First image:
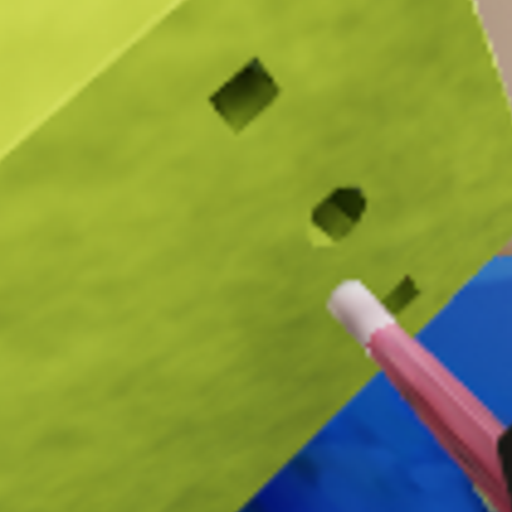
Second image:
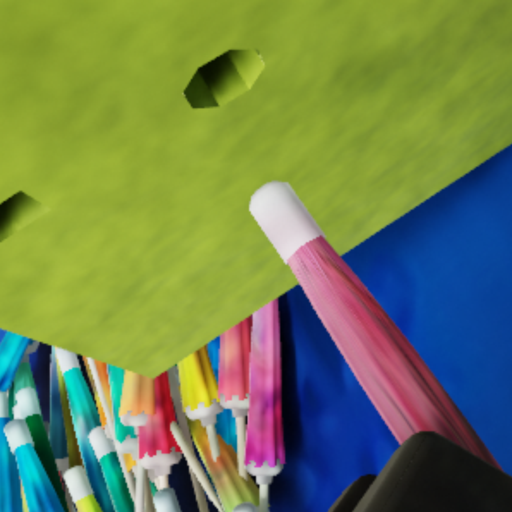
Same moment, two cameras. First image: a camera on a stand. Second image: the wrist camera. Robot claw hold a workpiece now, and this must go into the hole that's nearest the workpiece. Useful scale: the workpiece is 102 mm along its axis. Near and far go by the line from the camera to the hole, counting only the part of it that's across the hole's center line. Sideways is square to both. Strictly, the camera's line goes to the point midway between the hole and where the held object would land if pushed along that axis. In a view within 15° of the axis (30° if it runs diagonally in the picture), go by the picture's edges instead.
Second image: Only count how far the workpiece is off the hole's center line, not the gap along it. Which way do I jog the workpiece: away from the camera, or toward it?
toward

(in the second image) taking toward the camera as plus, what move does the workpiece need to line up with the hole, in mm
+7.2 mm

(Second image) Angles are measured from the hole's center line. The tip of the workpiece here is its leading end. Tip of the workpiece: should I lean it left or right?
Right.

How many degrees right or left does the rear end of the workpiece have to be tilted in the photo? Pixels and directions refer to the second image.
3° left.

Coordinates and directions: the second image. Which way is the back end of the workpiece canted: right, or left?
It's canted right.

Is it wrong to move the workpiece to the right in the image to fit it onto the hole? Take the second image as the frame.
No

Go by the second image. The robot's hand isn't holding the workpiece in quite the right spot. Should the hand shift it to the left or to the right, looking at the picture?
It should shift it to the right.

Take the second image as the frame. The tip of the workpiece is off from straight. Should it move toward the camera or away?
away
